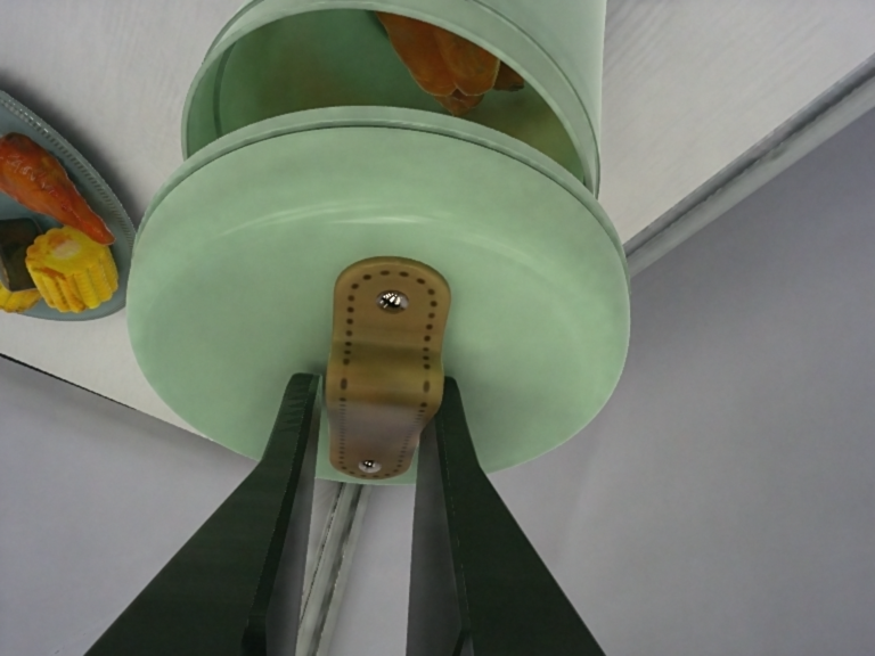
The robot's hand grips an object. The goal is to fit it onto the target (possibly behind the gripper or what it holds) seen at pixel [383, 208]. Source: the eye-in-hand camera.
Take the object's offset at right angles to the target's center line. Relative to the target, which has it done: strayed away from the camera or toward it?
away
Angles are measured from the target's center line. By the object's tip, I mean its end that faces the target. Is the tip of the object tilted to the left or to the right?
The tip is tilted to the left.
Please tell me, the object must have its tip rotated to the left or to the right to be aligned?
To the right.
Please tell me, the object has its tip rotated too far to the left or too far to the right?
Too far to the left.
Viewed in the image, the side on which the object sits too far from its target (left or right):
Right
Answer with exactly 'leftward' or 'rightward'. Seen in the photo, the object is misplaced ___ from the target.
rightward
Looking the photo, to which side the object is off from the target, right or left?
Right
